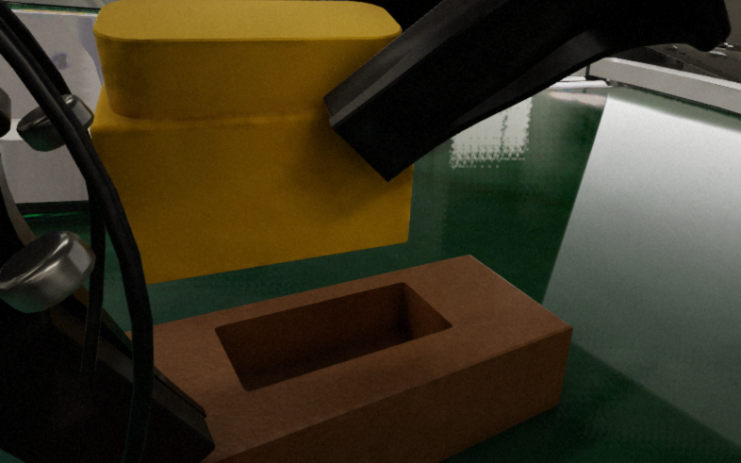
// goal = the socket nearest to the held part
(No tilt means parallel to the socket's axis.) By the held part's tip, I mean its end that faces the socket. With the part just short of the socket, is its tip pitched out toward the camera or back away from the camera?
Back away from the camera
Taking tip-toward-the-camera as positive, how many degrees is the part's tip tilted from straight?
-13 degrees
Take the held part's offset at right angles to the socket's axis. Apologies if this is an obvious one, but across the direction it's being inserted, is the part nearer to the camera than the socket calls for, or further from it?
nearer
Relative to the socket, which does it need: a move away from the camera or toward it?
away
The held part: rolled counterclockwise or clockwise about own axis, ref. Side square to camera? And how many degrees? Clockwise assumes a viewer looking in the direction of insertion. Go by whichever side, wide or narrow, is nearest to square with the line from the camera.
counterclockwise, 4 degrees
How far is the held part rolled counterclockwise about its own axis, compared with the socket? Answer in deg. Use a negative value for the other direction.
-12
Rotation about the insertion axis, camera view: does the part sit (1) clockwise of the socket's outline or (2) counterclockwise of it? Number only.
1
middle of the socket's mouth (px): (339, 327)
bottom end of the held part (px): (273, 224)
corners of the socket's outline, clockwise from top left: (213, 327), (404, 281), (454, 326), (245, 392)
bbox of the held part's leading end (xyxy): [126, 179, 409, 288]
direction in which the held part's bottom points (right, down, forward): [-0.13, 0.86, 0.50]
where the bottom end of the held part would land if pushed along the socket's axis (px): (271, 356)
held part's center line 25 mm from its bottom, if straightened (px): (275, 131)
